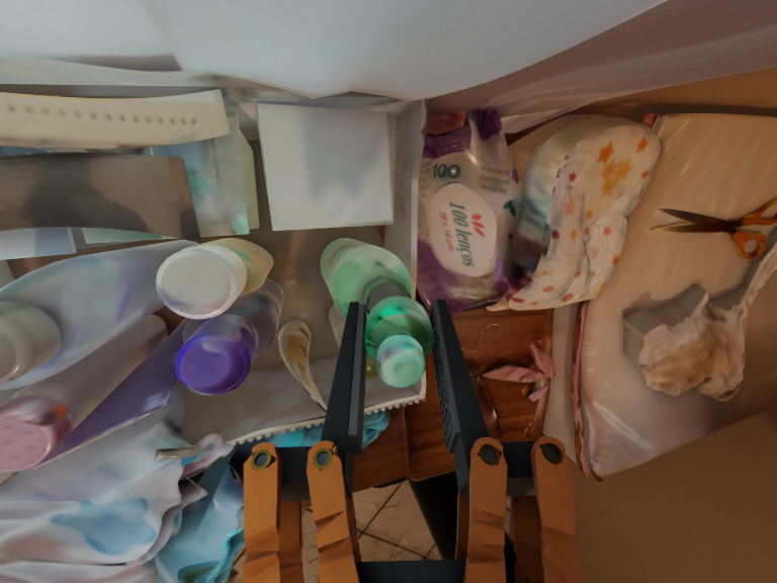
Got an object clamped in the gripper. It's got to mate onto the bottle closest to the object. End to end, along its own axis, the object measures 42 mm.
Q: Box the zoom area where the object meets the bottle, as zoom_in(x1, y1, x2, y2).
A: zoom_in(310, 220, 480, 390)
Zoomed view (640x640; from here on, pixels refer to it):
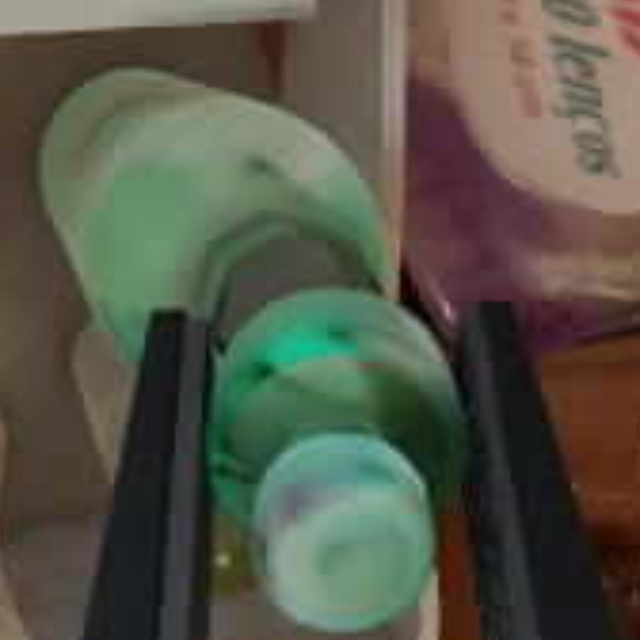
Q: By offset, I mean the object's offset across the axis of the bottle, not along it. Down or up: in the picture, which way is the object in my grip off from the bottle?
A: down
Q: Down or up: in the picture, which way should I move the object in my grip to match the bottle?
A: up
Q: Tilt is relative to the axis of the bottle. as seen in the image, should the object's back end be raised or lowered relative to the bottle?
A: it should be raised.
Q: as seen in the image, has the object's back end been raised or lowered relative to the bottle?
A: it's been lowered.
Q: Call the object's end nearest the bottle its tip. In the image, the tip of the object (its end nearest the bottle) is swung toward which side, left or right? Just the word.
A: right
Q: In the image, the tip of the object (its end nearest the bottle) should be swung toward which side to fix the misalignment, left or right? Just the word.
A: left
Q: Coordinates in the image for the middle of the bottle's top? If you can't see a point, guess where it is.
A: (300, 317)
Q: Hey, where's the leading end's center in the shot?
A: (333, 401)
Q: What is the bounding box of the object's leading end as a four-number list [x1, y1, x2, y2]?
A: [213, 287, 453, 509]
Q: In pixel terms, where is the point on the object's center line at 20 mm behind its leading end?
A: (337, 466)
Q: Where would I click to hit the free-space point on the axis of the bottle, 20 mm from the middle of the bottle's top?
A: (343, 356)
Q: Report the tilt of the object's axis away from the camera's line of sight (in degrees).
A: 23
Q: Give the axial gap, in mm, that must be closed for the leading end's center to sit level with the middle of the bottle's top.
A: 14 mm
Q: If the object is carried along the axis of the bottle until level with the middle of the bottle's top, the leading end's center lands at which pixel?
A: (304, 371)
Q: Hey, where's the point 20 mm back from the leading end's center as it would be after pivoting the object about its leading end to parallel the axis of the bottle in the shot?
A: (384, 454)
